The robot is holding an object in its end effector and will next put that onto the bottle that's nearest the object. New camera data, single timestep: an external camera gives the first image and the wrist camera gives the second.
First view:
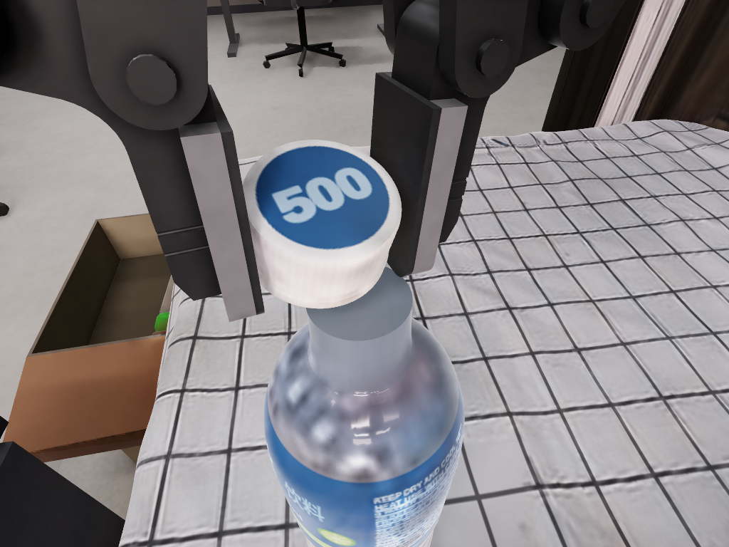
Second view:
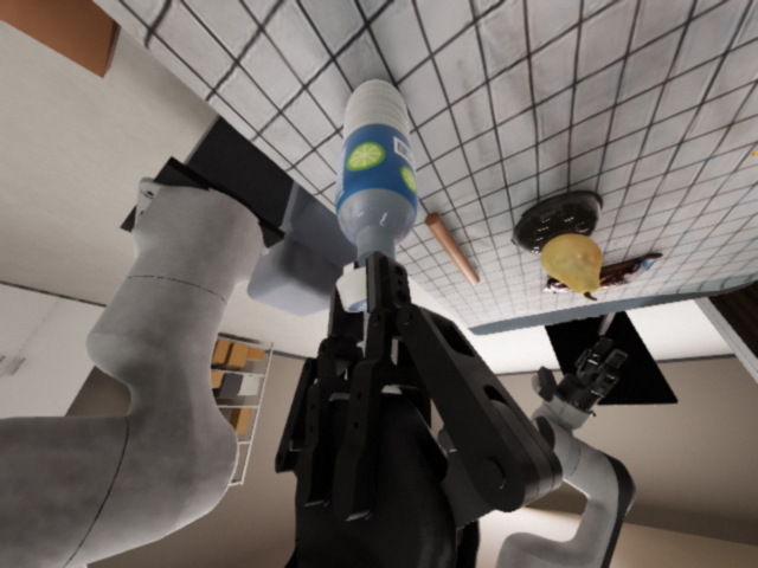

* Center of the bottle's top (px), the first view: [358, 297]
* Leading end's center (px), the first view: [317, 245]
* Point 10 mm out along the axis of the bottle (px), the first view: [357, 266]
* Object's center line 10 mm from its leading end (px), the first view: [321, 217]
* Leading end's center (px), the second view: [360, 278]
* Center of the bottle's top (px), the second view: [376, 262]
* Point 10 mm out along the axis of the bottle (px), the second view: [376, 275]
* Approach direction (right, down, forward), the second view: [-0.01, -0.87, 0.50]
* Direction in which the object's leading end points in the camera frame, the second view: [-0.30, -0.89, 0.33]
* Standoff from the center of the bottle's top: 12.3 mm
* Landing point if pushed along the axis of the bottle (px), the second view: [361, 262]
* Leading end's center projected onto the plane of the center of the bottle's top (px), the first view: [322, 284]

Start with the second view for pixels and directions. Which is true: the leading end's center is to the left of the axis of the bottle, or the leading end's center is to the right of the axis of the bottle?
Left

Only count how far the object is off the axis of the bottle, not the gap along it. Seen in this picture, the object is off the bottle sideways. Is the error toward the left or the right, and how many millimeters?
Toward the left, 10.0 mm

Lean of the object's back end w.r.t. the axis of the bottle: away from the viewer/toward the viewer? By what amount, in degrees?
Away, 9 degrees

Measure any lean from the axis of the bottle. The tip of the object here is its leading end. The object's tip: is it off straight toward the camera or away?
Toward, by 9°.

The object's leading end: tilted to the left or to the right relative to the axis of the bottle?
Left

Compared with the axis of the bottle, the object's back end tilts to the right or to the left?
Right
